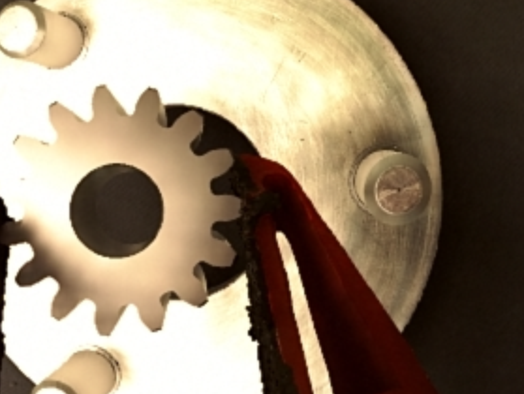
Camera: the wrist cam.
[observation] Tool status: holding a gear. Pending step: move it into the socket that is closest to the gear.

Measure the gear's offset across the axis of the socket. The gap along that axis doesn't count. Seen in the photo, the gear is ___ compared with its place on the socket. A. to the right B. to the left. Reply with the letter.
B
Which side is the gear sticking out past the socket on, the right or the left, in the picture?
left
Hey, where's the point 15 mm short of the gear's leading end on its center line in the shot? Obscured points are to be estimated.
(123, 209)
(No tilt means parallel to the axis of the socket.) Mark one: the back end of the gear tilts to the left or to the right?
right
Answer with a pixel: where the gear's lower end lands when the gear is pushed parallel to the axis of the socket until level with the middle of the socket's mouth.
(168, 193)
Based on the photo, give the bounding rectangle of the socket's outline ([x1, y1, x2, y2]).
[80, 105, 271, 299]
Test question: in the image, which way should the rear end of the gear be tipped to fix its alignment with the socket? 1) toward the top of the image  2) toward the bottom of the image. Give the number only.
2
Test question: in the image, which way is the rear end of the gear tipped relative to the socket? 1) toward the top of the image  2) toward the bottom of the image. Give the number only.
1
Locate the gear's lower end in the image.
(132, 207)
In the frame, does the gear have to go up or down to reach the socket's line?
It has to go down in the frame.
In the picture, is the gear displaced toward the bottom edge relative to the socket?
No
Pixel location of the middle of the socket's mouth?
(172, 204)
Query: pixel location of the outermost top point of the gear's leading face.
(133, 105)
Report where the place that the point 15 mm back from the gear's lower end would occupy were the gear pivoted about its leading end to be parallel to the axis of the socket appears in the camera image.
(107, 217)
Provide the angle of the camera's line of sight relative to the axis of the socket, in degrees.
15
